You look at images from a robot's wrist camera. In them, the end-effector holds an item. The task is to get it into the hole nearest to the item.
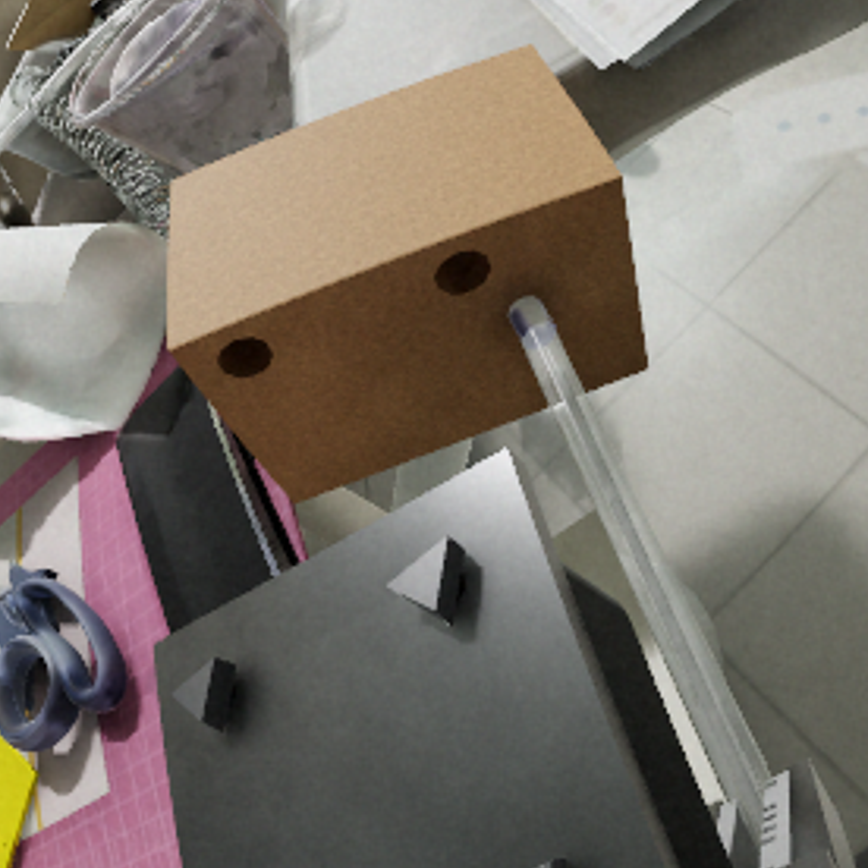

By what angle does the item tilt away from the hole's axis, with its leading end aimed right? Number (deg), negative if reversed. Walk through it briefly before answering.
Leading end at [524, 309]
50 mm back along its center line: [609, 491]
If it were straight, that would be at [606, 493]
The difference has a component of 3.5 px right
At about 5.46 px/mm, that's 3.5 / 5.46 = 0.6 mm
Its rear end leans asin(0.6 / 50) = 1° that way, so its leading end points left
=> -1
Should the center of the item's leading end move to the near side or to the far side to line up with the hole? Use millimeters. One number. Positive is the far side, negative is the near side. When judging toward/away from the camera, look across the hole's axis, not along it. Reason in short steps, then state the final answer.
Leading end at [524, 309], hole at [462, 272]
Gap along the axis ≈ 3.7 mm
Pushed straight in, it lands at [519, 298]
Its miss has a component of 45.0 px to the far side
Scale that way ≈ 3.28 px/mm
Offset = 45.0 / 3.28 = 13.7 mm
=> -13.7
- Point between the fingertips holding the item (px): [770, 815]
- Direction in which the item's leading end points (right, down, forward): [-0.35, -0.71, 0.61]
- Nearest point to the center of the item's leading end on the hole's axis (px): [467, 284]
